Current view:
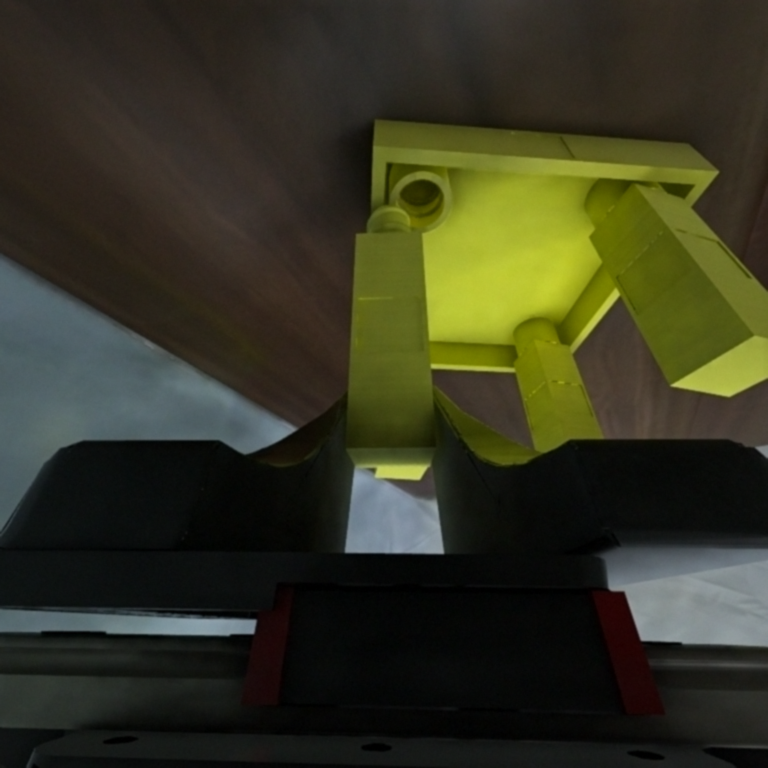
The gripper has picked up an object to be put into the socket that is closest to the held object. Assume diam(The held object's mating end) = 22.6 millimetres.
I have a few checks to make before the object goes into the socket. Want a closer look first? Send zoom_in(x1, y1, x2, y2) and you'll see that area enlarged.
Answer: zoom_in(280, 150, 500, 370)
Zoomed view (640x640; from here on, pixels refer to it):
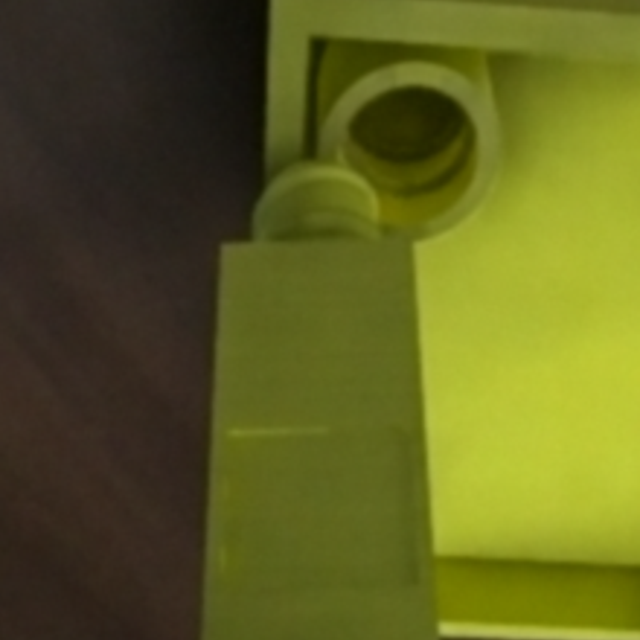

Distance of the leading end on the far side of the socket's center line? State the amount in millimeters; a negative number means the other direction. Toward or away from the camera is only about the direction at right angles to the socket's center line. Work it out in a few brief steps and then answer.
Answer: Leading end at [319, 207], socket at [407, 159]
Gap along the axis ≈ 4.0 mm
Pushed straight in, it lands at [319, 194]
Its miss has a component of 28.7 px away from the camera
Scale that way ≈ 5.46 px/mm
Offset = 28.7 / 5.46 = 5.3 mm
Answer: 5.3

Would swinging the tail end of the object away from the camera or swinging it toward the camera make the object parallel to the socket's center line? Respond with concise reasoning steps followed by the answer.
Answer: Leading end at [319, 207]
50 mm back along its center line: [322, 428]
If it were straight, that would be at [318, 393]
The difference has a component of 38.6 px away from the camera
At about 5.1 px/mm, that's 38.6 / 5.1 = 7.6 mm
Its tail end leans asin(7.6 / 50) = 9° that way, so its leading end points toward the camera
Answer: toward

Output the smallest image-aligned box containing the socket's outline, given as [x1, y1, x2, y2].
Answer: [337, 85, 479, 225]

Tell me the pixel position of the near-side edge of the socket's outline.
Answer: [407, 84]

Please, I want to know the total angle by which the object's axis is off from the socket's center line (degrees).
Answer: 9 degrees
